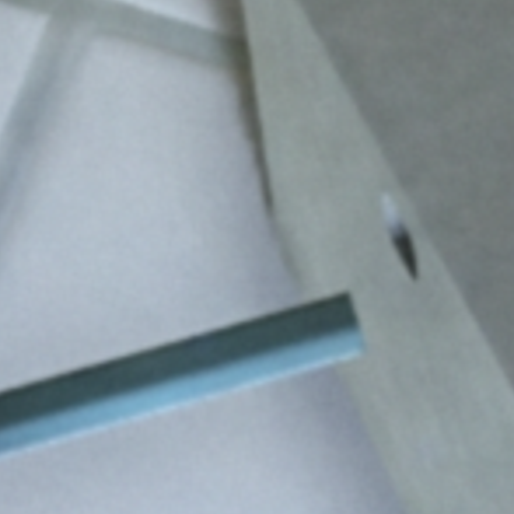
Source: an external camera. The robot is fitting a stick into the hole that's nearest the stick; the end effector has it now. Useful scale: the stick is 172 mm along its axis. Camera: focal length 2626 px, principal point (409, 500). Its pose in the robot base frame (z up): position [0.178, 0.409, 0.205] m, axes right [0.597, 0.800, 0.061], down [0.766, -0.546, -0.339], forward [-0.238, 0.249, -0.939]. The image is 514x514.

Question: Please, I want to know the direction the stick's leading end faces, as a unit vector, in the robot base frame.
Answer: [0.35, 0.93, 0.13]
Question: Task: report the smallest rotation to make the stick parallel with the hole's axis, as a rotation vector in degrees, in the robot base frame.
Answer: [-7, 2, 5]
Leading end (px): (357, 321)
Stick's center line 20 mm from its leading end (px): (67, 405)
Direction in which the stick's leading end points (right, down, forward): [0.96, -0.28, 0.03]
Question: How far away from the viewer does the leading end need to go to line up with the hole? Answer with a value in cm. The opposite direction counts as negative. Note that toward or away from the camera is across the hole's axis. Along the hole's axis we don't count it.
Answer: 0.14
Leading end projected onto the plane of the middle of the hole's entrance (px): (424, 299)
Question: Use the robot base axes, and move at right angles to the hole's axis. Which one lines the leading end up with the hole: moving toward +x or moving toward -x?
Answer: -x
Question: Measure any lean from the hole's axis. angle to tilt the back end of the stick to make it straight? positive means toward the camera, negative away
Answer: +9°
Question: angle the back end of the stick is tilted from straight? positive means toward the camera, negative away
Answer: -9°
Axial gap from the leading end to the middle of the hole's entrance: 0.48 cm
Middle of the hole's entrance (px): (399, 236)
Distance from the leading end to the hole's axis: 0.47 cm
